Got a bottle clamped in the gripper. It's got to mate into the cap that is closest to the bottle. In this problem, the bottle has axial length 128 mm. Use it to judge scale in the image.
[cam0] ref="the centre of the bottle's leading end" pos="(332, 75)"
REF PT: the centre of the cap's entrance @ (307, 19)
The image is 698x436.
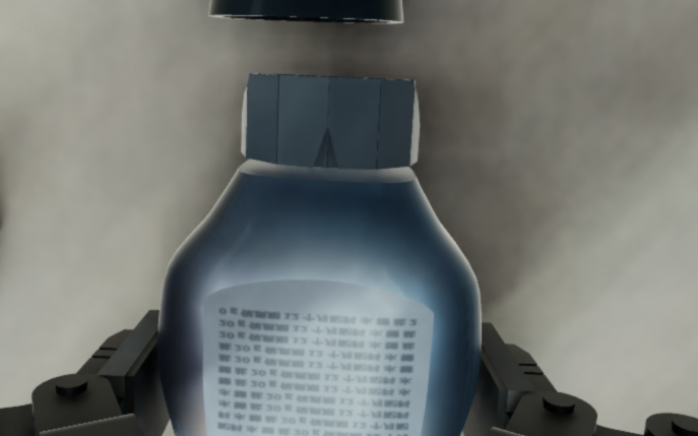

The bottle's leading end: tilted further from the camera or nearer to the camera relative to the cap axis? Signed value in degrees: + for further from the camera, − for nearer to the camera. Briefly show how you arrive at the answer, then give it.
Leading end at (332, 75)
50 mm back along its center line: (320, 317)
If it were straight, that would be at (324, 312)
The difference has a component of 5.8 px nearer to the camera
At about 1.97 px/mm, that's 5.8 / 1.97 = 2.9 mm
Its rear end leans asin(2.9 / 50) = 3° that way, so its leading end points further from the camera
=> 3
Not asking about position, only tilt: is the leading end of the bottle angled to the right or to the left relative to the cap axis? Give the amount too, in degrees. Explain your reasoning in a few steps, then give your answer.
Leading end at (332, 75)
50 mm back along its center line: (320, 317)
If it were straight, that would be at (324, 312)
The difference has a component of 4.1 px to the left
At about 4.7 px/mm, that's 4.1 / 4.7 = 0.9 mm
Its rear end leans asin(0.9 / 50) = 1° that way, so its leading end points to the right
=> Right, 1°
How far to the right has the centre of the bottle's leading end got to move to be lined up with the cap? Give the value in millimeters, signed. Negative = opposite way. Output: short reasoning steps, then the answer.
Leading end at (332, 75), cap at (307, 19)
Gap along the axis ≈ 10.7 mm
Pushed straight in, it lands at (334, 19)
Its miss has a component of 27.3 px to the right
Scale that way ≈ 5.03 px/mm
Offset = 27.3 / 5.03 = 5.4 mm
=> -5.4
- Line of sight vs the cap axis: 89°
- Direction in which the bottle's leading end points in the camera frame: [0.05, -0.98, -0.19]
